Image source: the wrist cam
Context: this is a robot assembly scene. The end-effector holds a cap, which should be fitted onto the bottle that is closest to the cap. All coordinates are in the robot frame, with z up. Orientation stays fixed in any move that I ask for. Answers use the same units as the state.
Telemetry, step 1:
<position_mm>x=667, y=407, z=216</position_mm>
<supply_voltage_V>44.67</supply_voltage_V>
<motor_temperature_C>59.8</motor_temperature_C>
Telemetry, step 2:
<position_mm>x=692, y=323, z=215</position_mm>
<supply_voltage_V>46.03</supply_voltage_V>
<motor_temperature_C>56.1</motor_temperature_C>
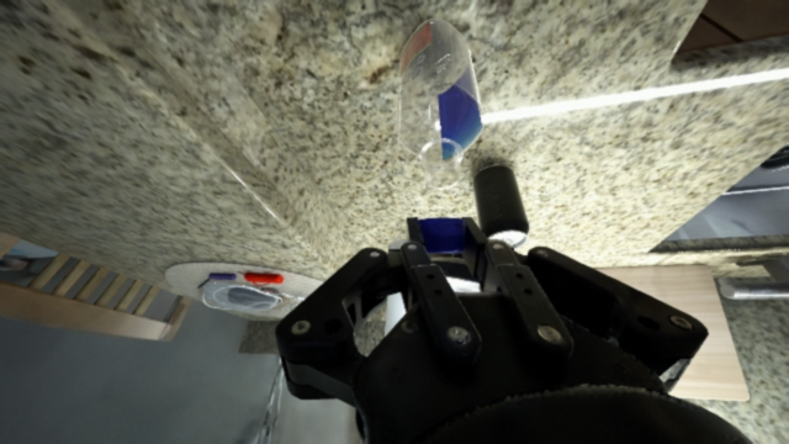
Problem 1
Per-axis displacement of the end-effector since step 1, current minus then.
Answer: x=25, y=-84, z=-1
